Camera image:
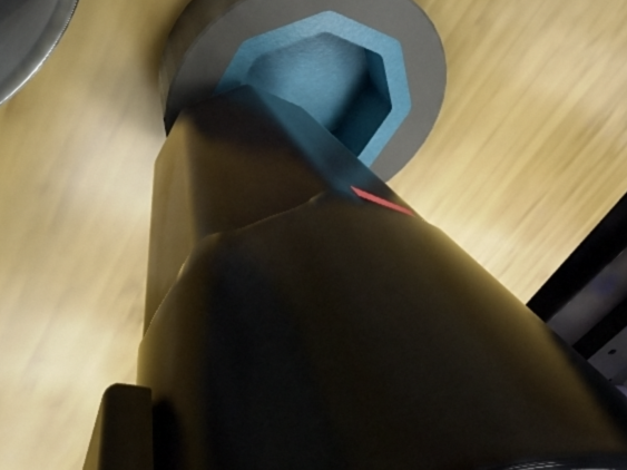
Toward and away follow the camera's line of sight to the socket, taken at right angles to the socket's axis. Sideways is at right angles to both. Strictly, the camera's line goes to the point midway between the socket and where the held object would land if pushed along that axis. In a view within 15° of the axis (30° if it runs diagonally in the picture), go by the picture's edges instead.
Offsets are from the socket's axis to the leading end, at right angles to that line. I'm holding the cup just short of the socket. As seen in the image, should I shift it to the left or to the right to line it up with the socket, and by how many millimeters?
To the right, 28 mm
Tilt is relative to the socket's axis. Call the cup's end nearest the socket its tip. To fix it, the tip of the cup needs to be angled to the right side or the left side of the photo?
It needs to be angled to the right side.
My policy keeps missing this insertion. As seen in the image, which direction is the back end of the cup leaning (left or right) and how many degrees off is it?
Right, 3 degrees
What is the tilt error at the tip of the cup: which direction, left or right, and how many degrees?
Left, 3°
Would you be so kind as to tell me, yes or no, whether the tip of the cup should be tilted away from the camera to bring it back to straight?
No
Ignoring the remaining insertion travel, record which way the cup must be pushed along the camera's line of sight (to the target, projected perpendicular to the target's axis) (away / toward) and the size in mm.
Toward, 2 mm
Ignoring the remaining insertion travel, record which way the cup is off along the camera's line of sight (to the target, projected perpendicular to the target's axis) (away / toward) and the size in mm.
Away, 2 mm
